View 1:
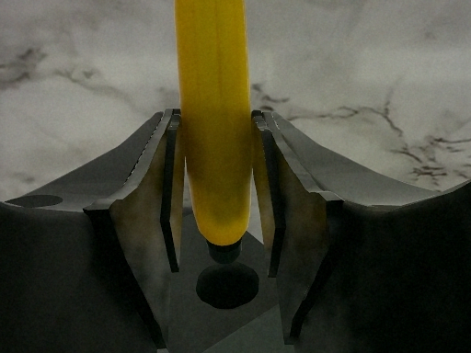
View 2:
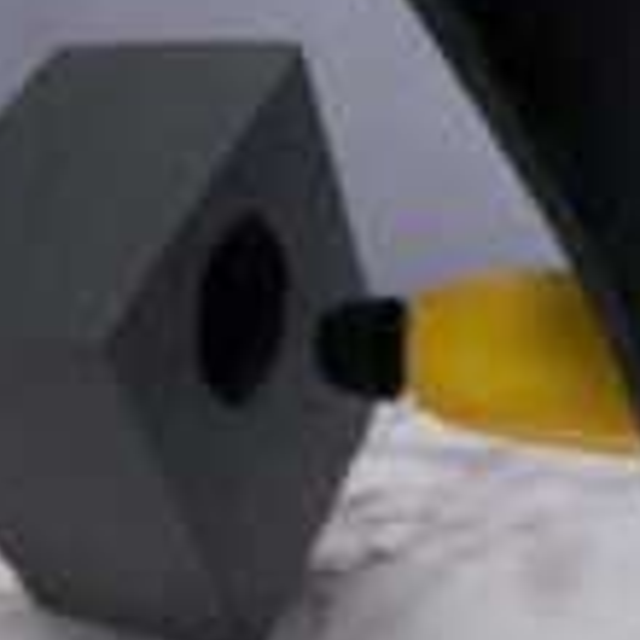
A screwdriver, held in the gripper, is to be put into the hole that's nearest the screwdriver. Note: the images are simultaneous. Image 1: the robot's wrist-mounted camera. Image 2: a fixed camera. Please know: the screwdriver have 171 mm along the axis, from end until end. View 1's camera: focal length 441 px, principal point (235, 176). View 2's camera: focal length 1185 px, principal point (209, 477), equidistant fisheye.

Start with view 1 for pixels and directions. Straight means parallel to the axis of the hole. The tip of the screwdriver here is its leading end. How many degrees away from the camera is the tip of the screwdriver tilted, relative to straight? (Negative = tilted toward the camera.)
5°
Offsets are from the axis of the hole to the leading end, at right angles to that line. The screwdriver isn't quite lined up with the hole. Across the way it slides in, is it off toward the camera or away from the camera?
away
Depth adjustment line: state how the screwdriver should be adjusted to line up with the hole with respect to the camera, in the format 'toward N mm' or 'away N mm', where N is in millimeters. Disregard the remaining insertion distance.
toward 3 mm
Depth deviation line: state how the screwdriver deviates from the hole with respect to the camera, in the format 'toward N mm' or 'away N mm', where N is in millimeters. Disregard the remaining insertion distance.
away 3 mm
